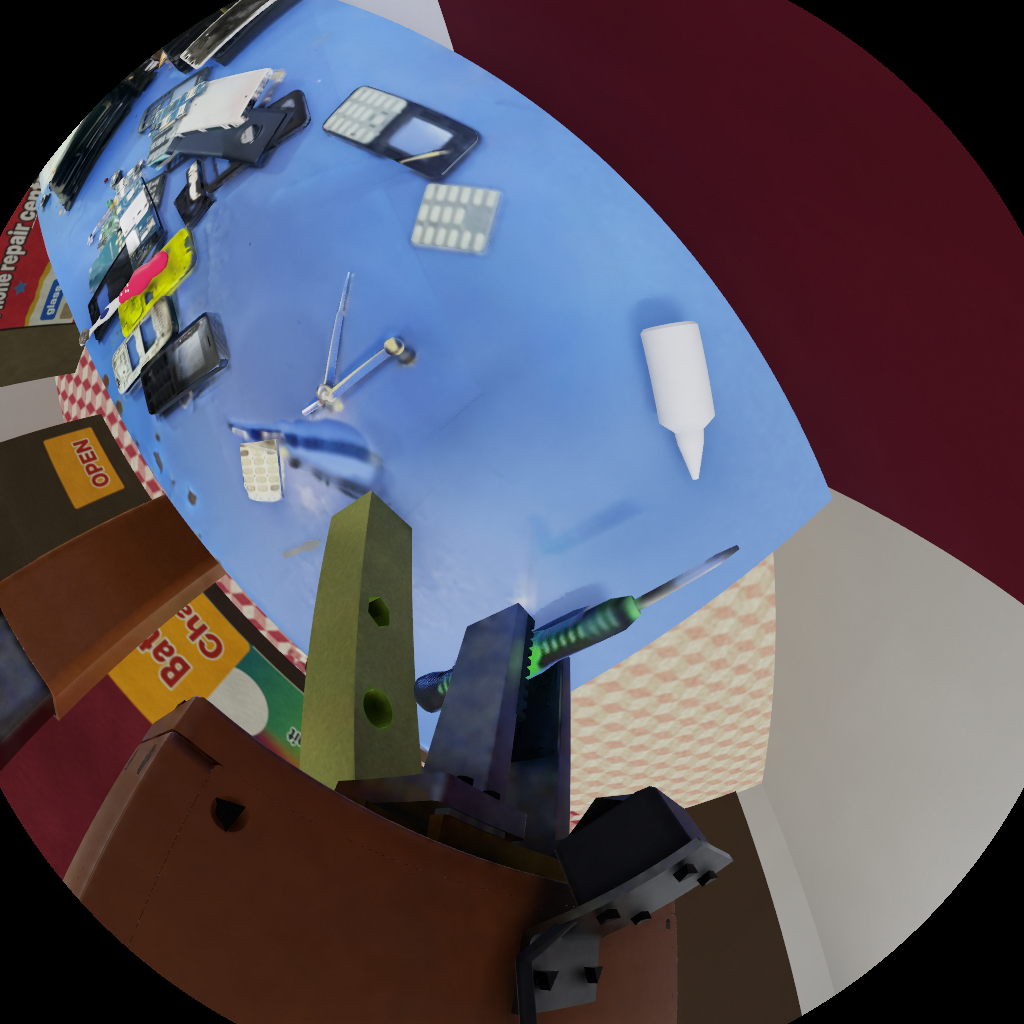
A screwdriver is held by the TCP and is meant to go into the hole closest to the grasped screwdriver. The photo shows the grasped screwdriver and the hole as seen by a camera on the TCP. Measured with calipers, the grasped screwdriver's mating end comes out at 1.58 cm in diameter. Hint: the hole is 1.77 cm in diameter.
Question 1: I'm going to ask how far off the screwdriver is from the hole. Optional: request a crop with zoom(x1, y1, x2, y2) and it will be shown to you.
zoom(350, 640, 470, 760)
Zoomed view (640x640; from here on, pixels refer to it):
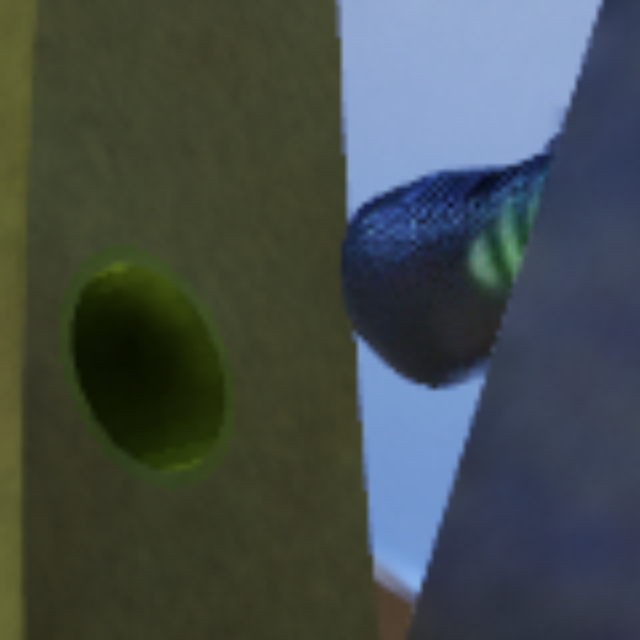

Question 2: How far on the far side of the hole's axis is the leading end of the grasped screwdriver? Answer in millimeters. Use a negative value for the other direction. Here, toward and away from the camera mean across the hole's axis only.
3

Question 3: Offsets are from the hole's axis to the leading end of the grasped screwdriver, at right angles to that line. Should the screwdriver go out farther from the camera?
No

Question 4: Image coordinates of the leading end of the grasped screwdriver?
[392, 299]

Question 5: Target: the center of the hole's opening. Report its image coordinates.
[150, 366]

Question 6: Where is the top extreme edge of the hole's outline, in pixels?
[114, 263]

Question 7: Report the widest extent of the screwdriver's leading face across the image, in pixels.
173 px

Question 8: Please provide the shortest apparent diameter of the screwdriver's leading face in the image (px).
115 px

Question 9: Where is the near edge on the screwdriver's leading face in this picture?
[335, 318]

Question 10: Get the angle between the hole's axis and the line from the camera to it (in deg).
48.7°

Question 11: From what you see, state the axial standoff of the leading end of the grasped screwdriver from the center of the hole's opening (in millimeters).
23 mm

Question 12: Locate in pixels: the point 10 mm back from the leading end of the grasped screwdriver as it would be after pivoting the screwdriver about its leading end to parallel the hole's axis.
[496, 265]

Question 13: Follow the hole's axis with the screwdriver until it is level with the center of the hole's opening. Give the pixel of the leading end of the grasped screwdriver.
[174, 366]
